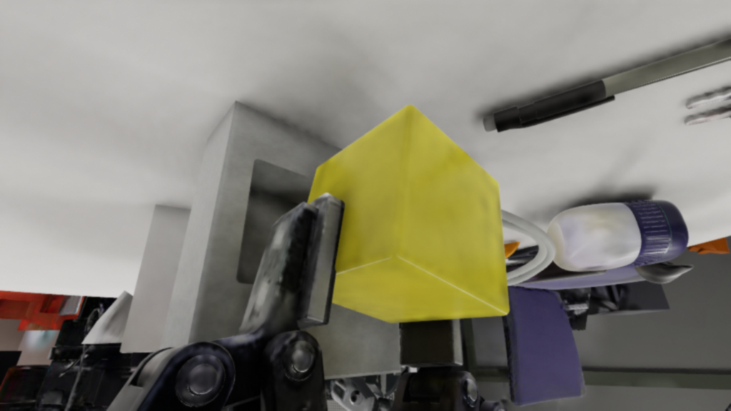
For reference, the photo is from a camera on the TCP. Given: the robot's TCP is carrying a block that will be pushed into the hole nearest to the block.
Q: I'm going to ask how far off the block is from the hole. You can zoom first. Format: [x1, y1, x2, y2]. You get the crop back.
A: [160, 60, 480, 380]
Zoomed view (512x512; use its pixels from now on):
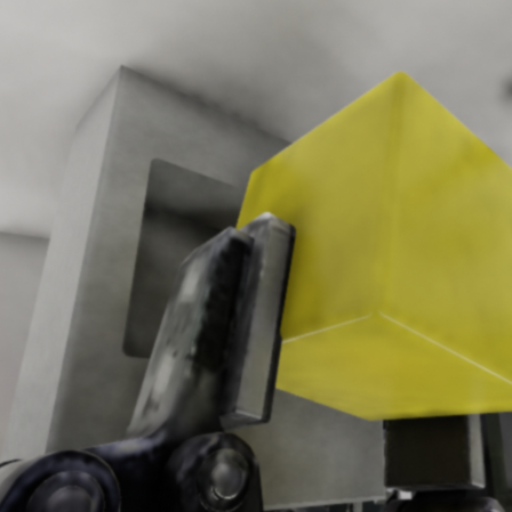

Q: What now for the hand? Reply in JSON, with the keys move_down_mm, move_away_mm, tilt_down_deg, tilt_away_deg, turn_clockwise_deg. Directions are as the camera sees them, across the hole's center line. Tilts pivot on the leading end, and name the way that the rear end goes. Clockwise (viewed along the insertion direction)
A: {"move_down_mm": -13.5, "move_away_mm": -5.9, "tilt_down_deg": 0, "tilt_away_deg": 0, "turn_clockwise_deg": -12}

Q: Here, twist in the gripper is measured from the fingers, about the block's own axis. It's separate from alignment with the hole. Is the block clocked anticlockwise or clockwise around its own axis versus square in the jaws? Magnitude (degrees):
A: 1° clockwise
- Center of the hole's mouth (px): (231, 270)
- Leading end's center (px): (309, 296)
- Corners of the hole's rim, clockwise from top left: (151, 156), (307, 212), (305, 375), (120, 355)
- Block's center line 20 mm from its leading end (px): (366, 277)
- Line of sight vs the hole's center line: 35°
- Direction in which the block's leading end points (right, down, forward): [-0.66, 0.30, 0.69]
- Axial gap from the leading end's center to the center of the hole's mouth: 18.7 mm
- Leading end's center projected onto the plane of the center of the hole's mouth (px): (266, 310)
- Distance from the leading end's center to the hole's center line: 14.7 mm
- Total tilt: 0°
